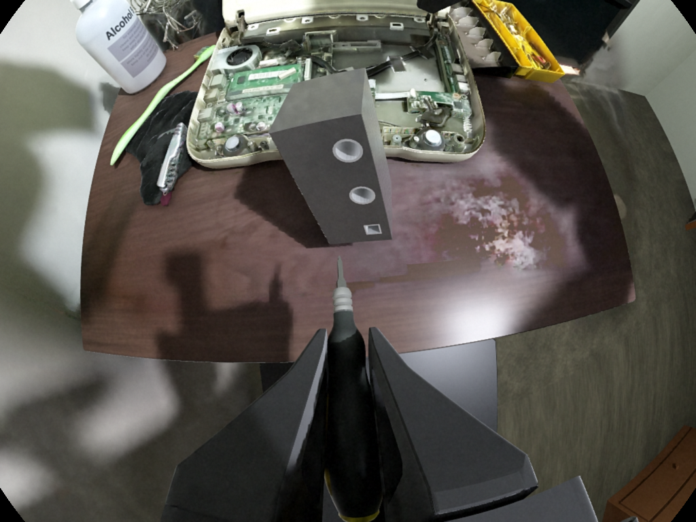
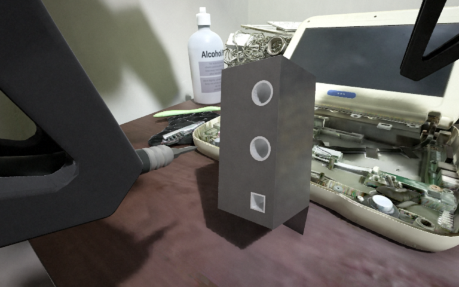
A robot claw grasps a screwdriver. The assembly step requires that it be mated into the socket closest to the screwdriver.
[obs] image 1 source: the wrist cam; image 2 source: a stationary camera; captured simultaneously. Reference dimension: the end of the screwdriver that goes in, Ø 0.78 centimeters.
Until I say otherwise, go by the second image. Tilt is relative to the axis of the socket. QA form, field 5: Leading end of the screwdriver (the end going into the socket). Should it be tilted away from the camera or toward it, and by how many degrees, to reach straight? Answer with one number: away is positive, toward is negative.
-6°
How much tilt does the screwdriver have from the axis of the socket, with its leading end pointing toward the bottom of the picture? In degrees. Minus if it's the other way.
-9
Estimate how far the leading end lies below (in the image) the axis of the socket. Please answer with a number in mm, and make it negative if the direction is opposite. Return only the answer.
-2.6
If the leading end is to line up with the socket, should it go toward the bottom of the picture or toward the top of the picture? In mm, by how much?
2.6 mm down
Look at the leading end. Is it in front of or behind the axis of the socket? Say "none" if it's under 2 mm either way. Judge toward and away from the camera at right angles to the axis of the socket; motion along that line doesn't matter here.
behind
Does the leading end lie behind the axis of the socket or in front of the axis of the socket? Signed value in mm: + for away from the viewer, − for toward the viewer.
+7.6
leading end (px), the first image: (339, 255)
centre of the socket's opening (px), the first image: (362, 195)
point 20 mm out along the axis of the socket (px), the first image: (360, 228)
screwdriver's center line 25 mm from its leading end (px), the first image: (343, 313)
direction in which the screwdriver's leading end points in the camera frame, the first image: [-0.07, -0.91, 0.41]
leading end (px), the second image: (197, 146)
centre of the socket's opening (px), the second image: (259, 148)
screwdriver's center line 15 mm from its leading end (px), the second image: (168, 154)
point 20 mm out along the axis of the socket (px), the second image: (234, 150)
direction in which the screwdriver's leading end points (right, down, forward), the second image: [0.57, -0.17, 0.81]
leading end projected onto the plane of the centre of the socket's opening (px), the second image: (247, 144)
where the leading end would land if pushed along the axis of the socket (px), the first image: (345, 195)
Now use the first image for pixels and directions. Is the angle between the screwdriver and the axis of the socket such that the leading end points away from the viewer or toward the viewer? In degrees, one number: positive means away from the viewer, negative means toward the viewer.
-5
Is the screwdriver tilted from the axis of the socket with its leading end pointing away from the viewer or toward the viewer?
toward
